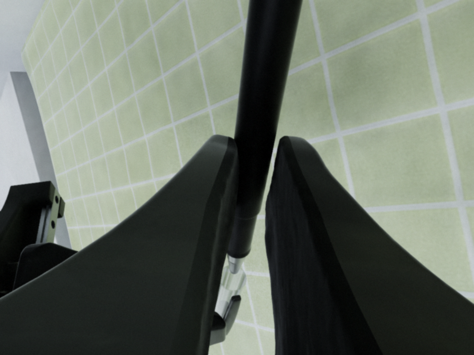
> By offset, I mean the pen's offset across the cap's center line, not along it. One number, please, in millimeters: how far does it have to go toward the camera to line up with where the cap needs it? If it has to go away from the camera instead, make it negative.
+2.0 mm

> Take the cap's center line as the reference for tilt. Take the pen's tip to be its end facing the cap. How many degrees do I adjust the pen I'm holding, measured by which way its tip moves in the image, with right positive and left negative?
-4°

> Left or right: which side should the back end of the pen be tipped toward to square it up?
Right
